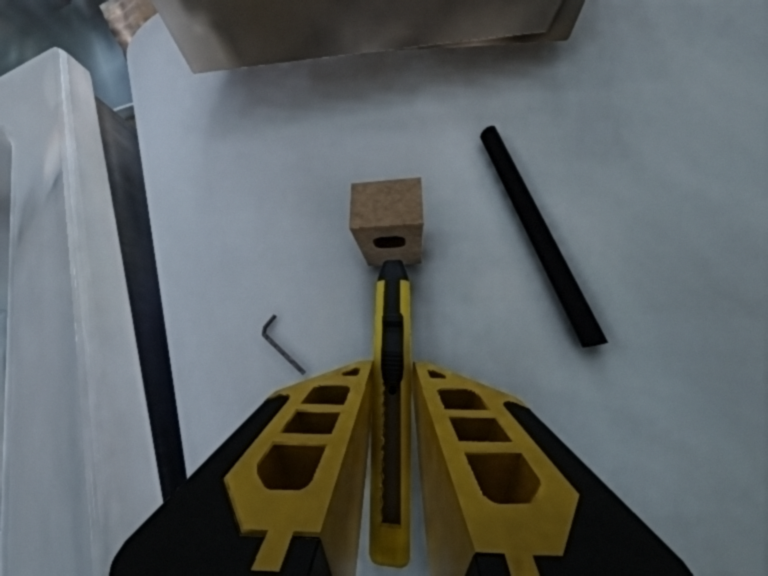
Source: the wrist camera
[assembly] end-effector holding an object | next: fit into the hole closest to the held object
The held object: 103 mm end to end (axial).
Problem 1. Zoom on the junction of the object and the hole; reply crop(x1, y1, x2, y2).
crop(270, 170, 490, 390)
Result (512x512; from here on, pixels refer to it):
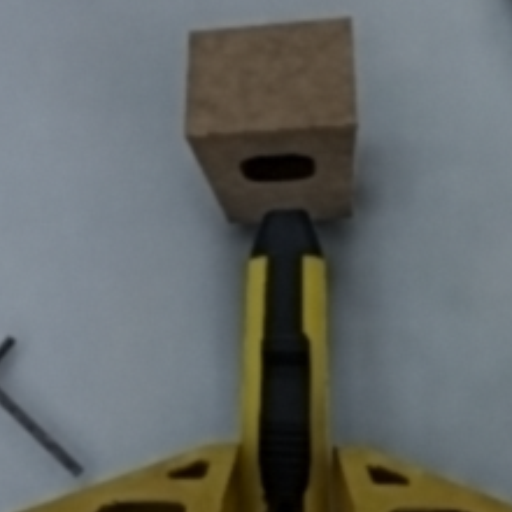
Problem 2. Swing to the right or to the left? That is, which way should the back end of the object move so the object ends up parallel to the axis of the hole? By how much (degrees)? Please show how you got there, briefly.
Leading end at (287, 216)
50 mm back along its center line: (284, 488)
If it were straight, that would be at (290, 487)
The difference has a component of 6.3 px to the left
At about 5.92 px/mm, that's 6.3 / 5.92 = 1.1 mm
Its back end leans asin(1.1 / 50) = 1° that way, so its leading end points to the right
Answer: 1° right
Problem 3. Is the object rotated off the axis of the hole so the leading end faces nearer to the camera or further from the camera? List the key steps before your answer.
If it were straight, the object would be seen about 67° from end-on
It's seen about 64° from end-on
Its back end leans 67 - 64 = 3° nearer to the camera, so its leading end points further from the camera
Answer: Further
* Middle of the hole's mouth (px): (277, 168)
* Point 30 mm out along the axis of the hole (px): (278, 309)
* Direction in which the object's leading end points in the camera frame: [0.02, -0.94, 0.34]
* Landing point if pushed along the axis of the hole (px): (287, 162)
